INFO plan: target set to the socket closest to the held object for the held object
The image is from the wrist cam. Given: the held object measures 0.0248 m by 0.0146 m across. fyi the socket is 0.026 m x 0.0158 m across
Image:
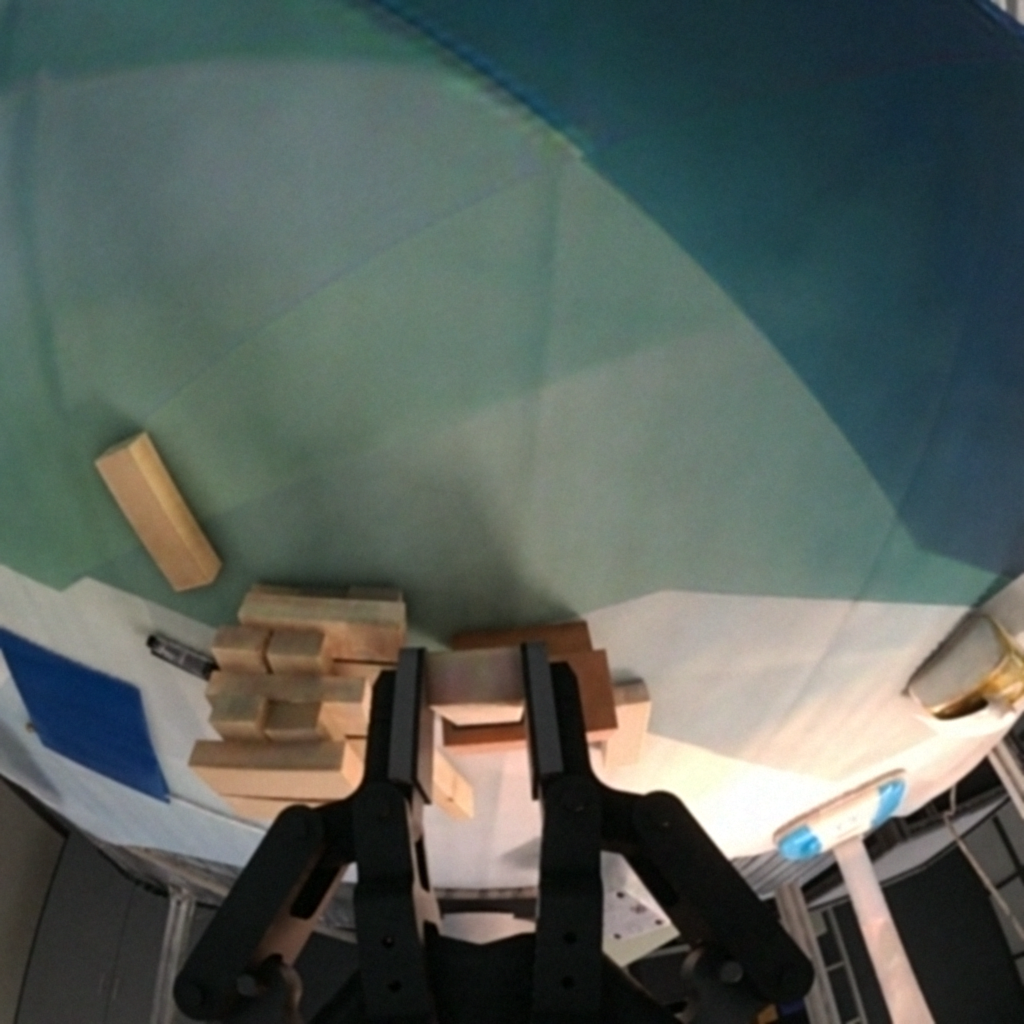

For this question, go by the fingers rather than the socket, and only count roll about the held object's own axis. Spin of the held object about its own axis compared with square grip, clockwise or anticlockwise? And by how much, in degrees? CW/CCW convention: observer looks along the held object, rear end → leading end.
anticlockwise, 1°
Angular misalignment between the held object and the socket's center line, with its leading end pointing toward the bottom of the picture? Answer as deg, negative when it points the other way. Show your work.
Leading end at [486, 704]
50 mm back along its center line: [479, 688]
If it were straight, that would be at [472, 673]
The difference has a component of 15.2 px toward the bottom of the picture
At about 3.19 px/mm, that's 15.2 / 3.19 = 4.8 mm
Its rear end leans asin(4.8 / 50) = 6° that way, so its leading end points toward the top of the picture
=> -6
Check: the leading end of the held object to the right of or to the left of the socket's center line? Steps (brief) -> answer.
Leading end at [486, 704], socket at [489, 705]
Gap along the axis ≈ 2.7 mm
Pushed straight in, it lands at [487, 706]
Its miss has a component of 1.8 px to the left
Scale that way ≈ 2.53 px/mm
Offset = 1.8 / 2.53 = 0.7 mm
=> left
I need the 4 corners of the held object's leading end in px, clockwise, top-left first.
[454, 688], [517, 684], [520, 720], [456, 725]
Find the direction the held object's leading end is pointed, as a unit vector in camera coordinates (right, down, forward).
[0.00, 0.44, 0.90]
